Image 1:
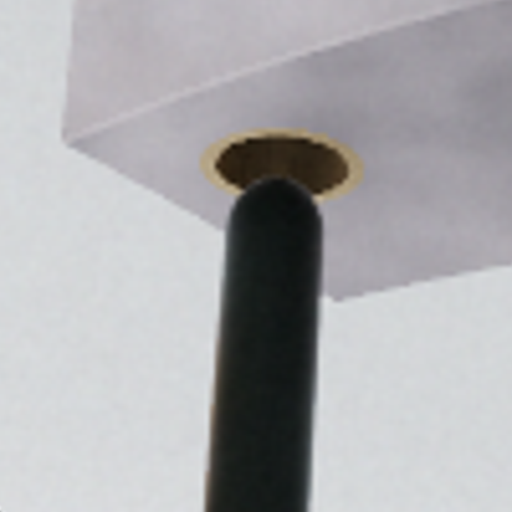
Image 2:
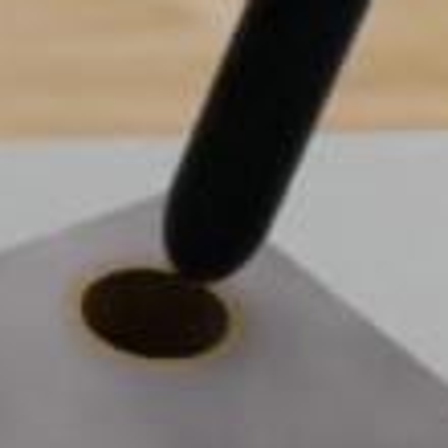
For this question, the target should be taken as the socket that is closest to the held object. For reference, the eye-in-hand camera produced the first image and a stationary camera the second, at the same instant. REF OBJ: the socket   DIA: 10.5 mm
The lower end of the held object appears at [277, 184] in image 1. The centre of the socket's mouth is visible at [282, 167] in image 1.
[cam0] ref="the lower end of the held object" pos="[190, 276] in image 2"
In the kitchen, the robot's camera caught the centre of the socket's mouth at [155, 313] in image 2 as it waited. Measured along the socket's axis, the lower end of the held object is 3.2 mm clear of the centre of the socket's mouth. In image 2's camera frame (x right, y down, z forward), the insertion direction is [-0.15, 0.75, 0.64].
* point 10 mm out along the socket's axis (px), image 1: [278, 259]
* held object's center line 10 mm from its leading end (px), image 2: [239, 161]
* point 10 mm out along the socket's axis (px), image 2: [174, 196]
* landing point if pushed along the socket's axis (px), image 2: [184, 313]
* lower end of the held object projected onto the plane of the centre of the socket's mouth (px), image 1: [279, 155]
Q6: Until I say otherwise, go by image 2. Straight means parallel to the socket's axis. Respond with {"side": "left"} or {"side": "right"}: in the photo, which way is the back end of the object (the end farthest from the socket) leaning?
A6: {"side": "right"}
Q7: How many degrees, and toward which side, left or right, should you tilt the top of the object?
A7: 11 degrees, left
